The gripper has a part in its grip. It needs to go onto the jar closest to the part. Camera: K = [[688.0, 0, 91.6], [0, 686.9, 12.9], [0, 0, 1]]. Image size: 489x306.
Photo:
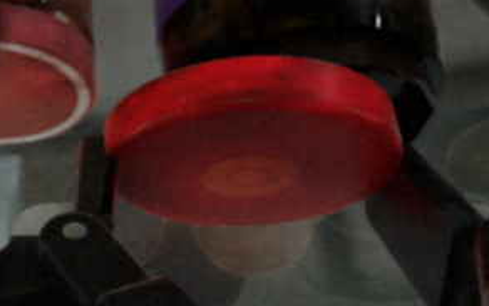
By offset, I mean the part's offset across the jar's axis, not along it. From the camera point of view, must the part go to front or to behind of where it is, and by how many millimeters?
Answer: To behind, 8.6 mm
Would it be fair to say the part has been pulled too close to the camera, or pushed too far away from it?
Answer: pulled
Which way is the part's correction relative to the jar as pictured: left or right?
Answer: Right
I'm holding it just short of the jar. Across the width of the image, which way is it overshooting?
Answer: To the left.
